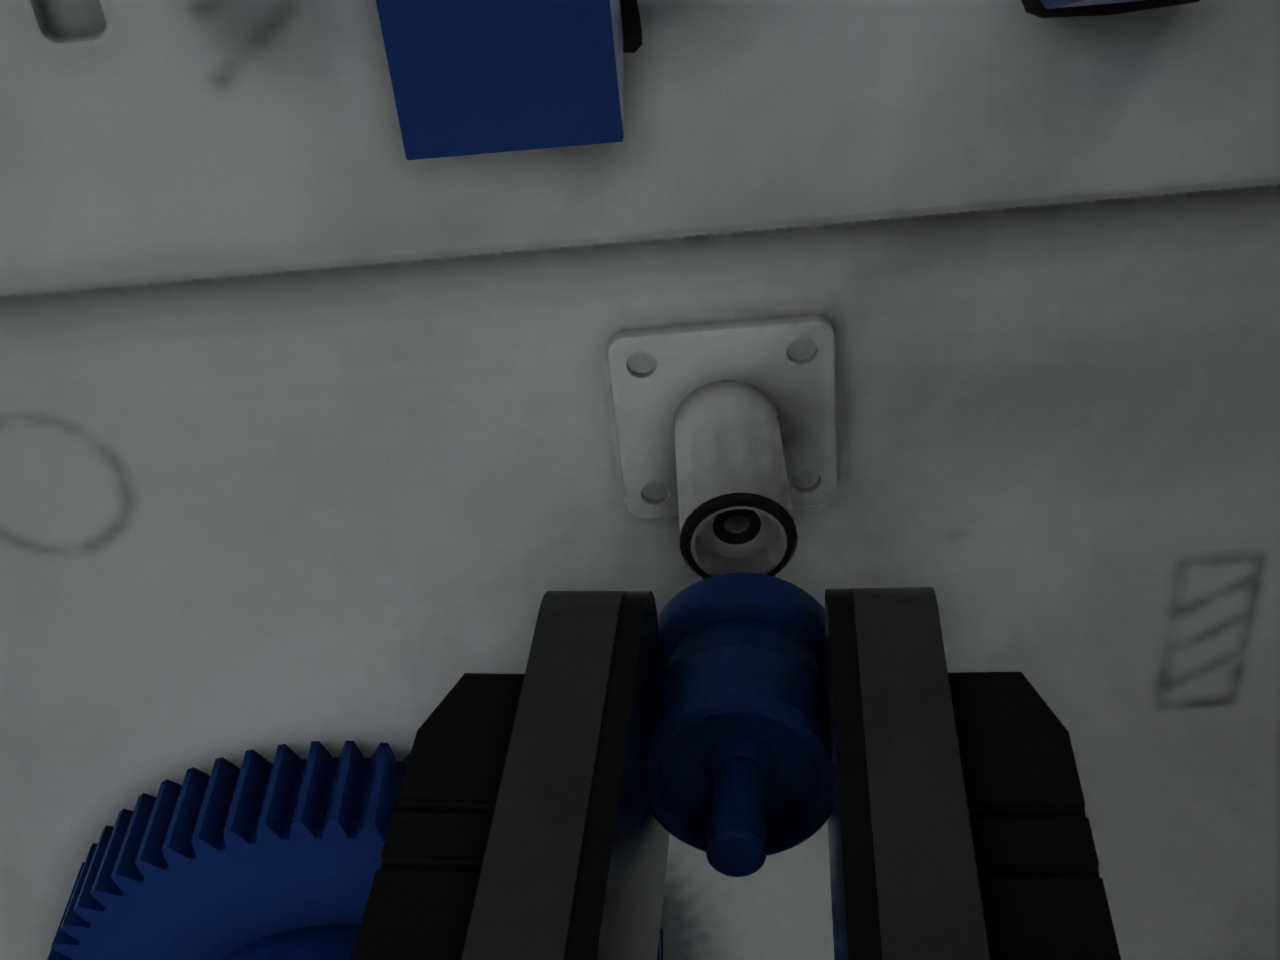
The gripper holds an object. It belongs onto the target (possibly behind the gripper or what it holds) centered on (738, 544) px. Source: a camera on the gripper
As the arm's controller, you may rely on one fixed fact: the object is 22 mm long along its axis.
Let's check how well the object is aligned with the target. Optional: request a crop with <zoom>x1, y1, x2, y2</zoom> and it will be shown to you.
<zoom>440, 370, 1030, 960</zoom>
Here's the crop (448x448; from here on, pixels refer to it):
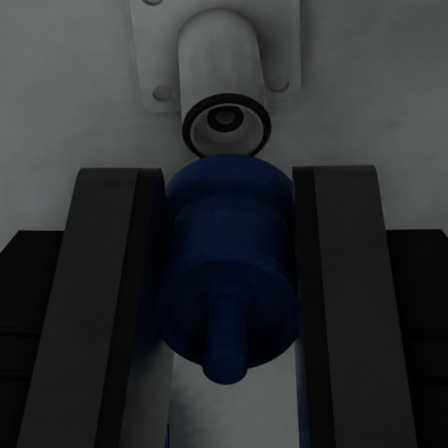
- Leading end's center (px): (231, 214)
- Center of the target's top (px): (226, 132)
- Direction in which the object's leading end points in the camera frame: [0.09, -0.44, 0.89]
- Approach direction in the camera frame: [-0.01, -0.59, 0.81]
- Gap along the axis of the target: 0.0051 m
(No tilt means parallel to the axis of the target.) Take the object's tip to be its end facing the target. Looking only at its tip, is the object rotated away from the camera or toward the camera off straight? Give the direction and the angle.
Away from the camera, 10°
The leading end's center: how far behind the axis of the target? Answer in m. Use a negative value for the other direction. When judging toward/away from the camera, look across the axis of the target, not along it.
+0.0057
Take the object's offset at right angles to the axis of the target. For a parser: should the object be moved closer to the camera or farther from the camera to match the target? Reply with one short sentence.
It should be moved closer to the camera.
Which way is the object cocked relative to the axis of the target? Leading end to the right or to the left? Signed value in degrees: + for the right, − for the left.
+4
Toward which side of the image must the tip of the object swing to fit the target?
Left
